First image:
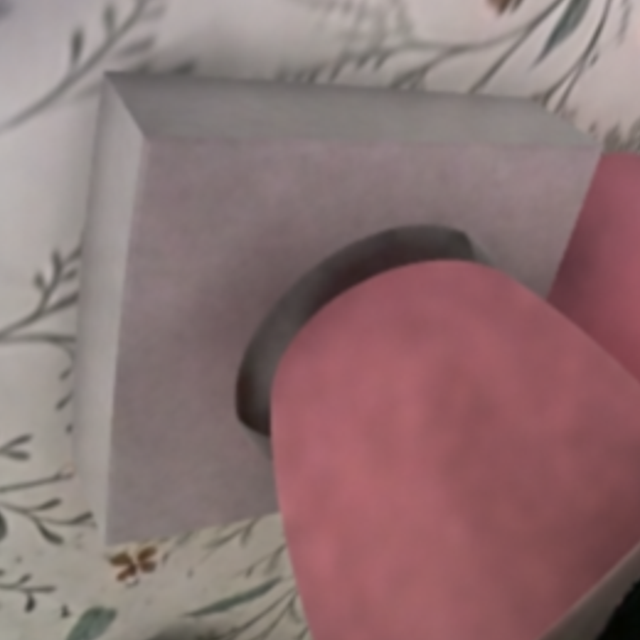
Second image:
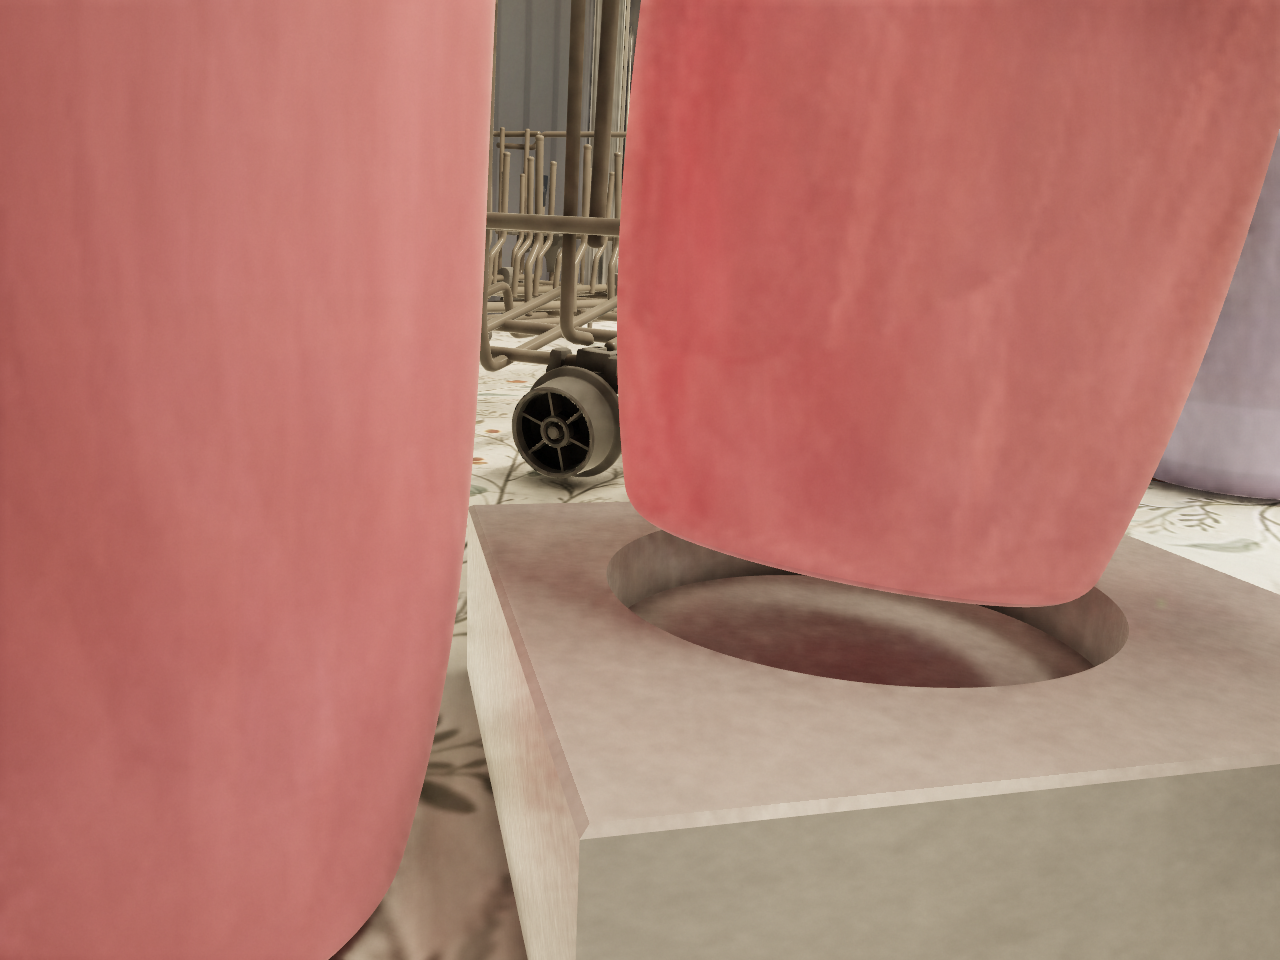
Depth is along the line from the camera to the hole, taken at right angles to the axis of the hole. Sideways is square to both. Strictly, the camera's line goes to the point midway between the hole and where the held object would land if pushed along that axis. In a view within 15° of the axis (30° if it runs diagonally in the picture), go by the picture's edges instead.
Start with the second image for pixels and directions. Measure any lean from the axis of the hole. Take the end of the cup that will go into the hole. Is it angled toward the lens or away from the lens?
Toward the lens
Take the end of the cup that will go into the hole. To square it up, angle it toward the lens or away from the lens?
Away from the lens
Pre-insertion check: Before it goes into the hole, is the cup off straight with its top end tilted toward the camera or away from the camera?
Its top end is tilted 9° away from the camera.
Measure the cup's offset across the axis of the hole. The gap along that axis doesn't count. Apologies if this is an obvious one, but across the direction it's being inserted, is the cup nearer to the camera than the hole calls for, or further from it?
nearer
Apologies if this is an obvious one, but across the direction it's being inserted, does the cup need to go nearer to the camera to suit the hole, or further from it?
further
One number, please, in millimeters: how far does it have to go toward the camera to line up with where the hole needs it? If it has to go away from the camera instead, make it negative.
-3.0 mm
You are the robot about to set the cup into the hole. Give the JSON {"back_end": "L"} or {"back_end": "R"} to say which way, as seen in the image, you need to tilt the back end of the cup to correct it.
{"back_end": "L"}
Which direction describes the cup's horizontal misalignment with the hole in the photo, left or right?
Left
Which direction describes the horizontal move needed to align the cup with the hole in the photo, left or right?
Right
